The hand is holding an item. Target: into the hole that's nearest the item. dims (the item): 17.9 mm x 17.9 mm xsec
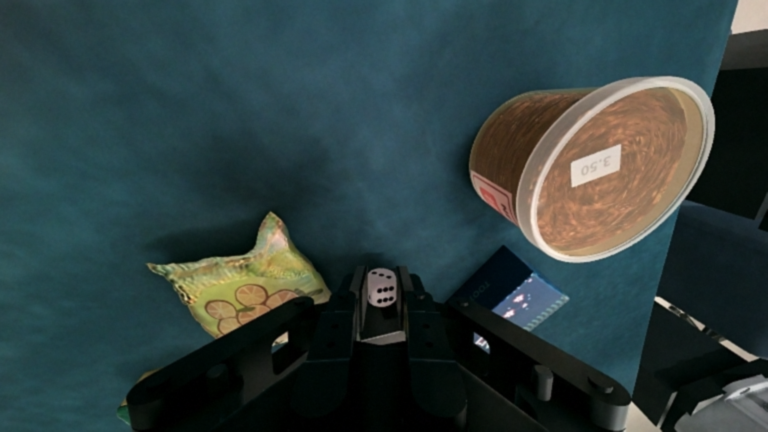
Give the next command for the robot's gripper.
Tilt the item's tail end 9° towards the camera, pivoting on its leading end. Shift the item 9 mm right and 3 mm towards the camera. Then push it straight in.
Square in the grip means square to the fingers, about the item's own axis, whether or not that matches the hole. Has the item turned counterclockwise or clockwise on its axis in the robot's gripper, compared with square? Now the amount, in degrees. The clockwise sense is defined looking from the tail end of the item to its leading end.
18° counterclockwise
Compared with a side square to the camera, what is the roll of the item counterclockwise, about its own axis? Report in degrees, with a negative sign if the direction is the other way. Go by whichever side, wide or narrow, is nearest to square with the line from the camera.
17
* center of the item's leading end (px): [381, 298]
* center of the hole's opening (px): [393, 305]
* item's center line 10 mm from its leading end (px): [381, 285]
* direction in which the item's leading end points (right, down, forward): [-0.01, 0.95, 0.30]
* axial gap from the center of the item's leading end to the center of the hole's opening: 3 mm
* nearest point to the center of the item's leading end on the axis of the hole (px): [394, 302]
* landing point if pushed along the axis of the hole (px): [381, 301]
